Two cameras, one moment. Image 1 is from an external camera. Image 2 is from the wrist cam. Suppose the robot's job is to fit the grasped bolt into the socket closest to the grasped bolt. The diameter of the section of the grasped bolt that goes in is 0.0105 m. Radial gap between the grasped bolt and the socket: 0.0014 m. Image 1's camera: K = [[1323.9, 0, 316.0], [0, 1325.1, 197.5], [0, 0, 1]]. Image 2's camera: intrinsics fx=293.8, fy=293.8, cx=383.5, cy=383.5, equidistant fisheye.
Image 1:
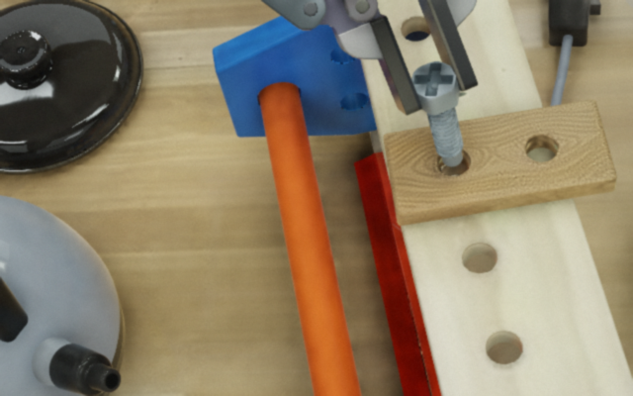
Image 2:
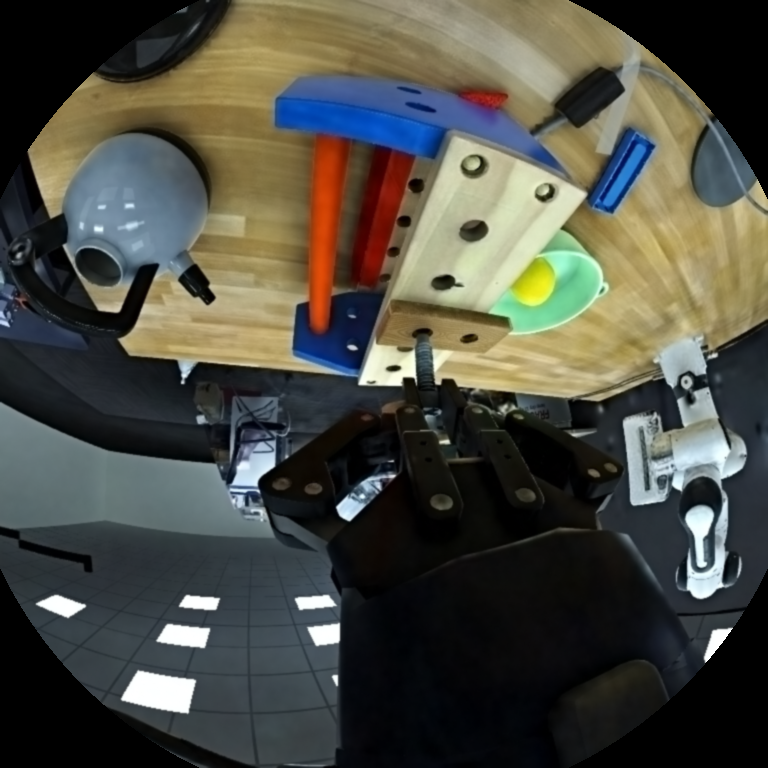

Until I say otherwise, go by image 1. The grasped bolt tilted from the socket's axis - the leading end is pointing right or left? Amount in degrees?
5 degrees right
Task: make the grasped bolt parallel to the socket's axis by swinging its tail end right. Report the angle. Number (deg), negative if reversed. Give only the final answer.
5
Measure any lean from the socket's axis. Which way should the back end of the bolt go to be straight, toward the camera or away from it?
Toward the camera, by 2°.
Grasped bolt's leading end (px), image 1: (452, 159)
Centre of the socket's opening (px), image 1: (453, 161)
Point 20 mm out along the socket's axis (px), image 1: (451, 134)
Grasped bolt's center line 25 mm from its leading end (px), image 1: (443, 122)
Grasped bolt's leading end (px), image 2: (422, 336)
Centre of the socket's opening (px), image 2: (422, 333)
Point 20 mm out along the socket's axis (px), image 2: (426, 361)
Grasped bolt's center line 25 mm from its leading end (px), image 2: (424, 370)
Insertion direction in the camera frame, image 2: [-0.07, -0.93, 0.35]
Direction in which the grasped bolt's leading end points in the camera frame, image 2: [0.01, -0.91, 0.42]
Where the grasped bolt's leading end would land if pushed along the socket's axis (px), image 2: (422, 333)
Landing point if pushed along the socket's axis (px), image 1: (452, 161)
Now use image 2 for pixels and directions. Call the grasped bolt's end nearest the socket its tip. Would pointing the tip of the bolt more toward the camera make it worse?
No
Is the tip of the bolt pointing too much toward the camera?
No
